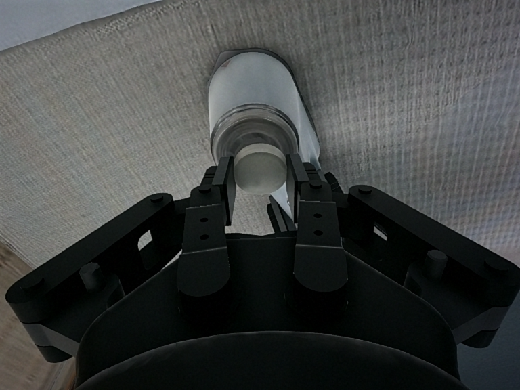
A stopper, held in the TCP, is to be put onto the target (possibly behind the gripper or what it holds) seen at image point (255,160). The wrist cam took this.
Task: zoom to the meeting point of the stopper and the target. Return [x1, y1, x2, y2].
[220, 110, 320, 210]
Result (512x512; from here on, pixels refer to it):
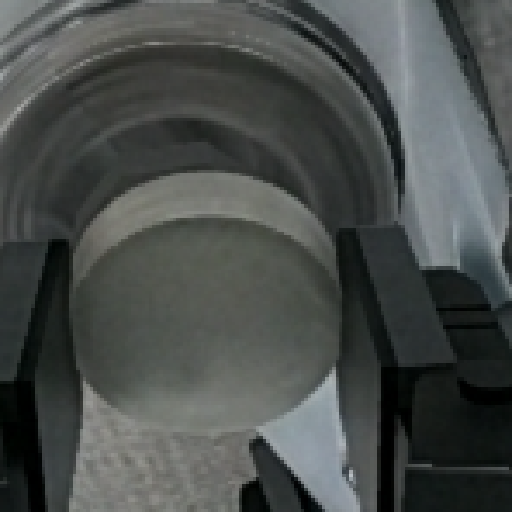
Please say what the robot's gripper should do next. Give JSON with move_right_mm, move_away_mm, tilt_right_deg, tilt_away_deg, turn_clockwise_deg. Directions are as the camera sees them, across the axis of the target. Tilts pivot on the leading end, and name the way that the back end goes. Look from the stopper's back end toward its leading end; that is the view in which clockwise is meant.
{"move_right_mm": -2.7, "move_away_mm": 0.4, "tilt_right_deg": 0, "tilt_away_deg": -4, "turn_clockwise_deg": 0}
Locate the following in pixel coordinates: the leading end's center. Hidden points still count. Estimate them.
(204, 288)
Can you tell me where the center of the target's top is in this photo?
(180, 259)
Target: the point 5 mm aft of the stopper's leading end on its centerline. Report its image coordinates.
(205, 315)
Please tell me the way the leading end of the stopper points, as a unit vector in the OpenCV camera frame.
[-0.03, -0.67, 0.74]
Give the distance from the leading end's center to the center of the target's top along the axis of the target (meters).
0.0072 m
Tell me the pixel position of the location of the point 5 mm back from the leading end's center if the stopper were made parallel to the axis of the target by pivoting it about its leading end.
(206, 312)
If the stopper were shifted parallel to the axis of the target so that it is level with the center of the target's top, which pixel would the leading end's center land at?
(203, 255)
